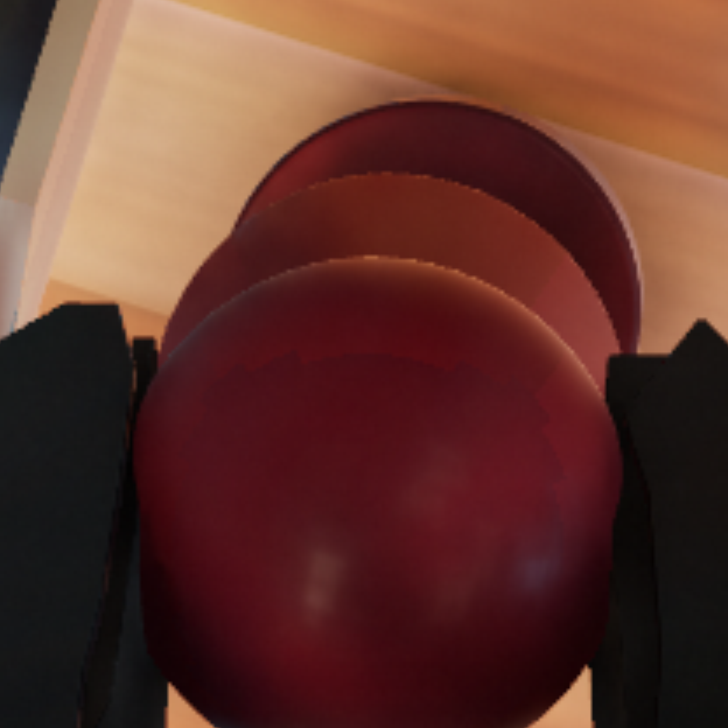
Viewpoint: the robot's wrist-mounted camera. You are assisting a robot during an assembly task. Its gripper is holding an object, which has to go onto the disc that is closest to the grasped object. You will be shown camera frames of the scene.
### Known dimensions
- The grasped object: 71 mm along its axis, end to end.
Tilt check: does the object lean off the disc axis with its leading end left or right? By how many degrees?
0 degrees

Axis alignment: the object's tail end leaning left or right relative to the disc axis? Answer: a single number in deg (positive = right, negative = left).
0

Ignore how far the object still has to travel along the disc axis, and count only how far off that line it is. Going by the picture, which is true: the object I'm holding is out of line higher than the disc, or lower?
lower

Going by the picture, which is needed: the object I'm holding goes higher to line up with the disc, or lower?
higher

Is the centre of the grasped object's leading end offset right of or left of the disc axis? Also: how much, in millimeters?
Left, 3.4 mm

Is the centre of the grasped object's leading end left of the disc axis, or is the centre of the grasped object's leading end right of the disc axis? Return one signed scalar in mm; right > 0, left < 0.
-3.4

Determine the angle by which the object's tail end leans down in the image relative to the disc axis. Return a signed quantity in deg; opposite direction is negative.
-1

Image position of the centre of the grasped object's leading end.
(389, 410)

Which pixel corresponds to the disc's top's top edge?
(428, 97)

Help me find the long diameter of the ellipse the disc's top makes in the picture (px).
430 px

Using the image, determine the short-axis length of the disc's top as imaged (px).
420 px

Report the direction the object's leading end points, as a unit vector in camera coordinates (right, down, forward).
[0.02, -0.05, 1.00]

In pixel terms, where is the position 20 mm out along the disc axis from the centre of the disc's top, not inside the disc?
(429, 336)

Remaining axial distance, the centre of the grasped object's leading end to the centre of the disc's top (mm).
Hard to tell when looking along the axis: probably 19 to 42 mm. A side view would help.

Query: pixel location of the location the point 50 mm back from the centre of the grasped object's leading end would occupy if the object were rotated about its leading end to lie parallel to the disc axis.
(381, 519)

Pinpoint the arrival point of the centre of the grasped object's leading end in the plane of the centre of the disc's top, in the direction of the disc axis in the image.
(392, 369)

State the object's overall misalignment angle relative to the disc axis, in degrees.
1 degree
